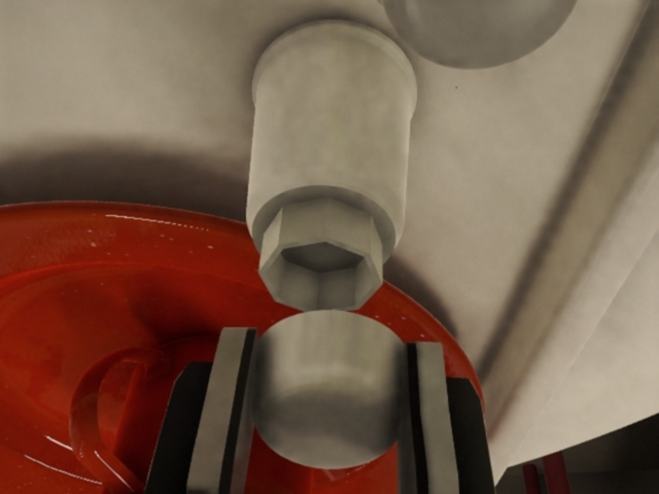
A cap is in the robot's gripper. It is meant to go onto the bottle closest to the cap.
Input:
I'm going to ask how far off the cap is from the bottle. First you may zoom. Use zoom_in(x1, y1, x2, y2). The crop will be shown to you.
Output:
zoom_in(140, 164, 470, 494)
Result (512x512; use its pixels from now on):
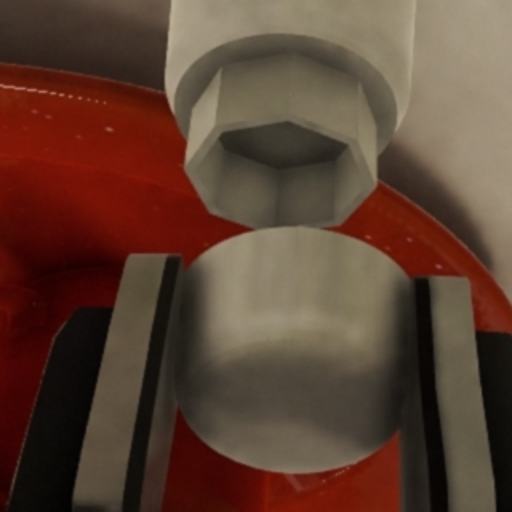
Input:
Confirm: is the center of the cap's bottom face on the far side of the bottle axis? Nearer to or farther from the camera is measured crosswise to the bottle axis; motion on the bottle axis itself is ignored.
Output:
Yes
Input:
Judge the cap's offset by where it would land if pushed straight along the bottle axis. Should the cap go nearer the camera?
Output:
Yes
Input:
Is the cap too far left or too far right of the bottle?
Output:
right
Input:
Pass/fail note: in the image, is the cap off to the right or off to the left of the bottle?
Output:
Off to the right
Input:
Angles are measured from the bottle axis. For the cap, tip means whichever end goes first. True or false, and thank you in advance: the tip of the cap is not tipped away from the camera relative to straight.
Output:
False
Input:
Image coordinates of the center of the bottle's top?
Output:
(280, 178)
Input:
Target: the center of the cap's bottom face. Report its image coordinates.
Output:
(296, 315)
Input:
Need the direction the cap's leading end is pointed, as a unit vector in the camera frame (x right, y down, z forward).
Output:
[0.04, -0.63, 0.77]
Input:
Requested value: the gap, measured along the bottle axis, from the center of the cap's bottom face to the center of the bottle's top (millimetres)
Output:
18
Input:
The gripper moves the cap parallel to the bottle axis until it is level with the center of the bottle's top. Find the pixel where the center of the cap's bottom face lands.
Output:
(302, 208)
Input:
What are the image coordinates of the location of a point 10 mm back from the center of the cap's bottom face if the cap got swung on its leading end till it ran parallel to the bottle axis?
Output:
(293, 383)
